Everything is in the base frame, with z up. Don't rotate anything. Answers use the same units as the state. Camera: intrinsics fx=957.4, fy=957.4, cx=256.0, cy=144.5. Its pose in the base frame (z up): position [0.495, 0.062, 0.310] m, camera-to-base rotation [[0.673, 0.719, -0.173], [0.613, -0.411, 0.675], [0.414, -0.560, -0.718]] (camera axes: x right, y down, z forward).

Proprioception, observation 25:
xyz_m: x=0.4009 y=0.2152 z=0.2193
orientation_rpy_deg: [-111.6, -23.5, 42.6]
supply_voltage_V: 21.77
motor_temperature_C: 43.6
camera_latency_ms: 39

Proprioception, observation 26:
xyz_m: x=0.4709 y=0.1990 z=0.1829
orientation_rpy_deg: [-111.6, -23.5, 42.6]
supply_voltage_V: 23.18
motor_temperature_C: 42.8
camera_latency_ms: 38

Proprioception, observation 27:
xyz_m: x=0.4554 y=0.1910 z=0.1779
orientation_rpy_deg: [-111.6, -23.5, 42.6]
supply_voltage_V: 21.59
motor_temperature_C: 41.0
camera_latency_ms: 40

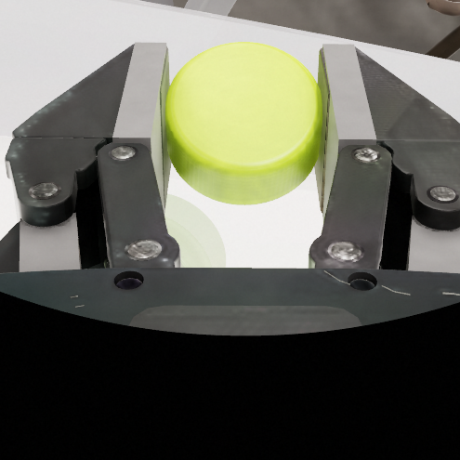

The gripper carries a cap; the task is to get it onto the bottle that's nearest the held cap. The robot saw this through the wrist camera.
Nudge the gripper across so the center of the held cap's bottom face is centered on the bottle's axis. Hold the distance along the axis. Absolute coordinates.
x=0.4601 y=0.1753 z=0.1779
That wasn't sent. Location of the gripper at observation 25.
x=0.4009 y=0.2152 z=0.2193
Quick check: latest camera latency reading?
40 ms
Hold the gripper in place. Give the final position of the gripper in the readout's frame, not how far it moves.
x=0.4554 y=0.1910 z=0.1779
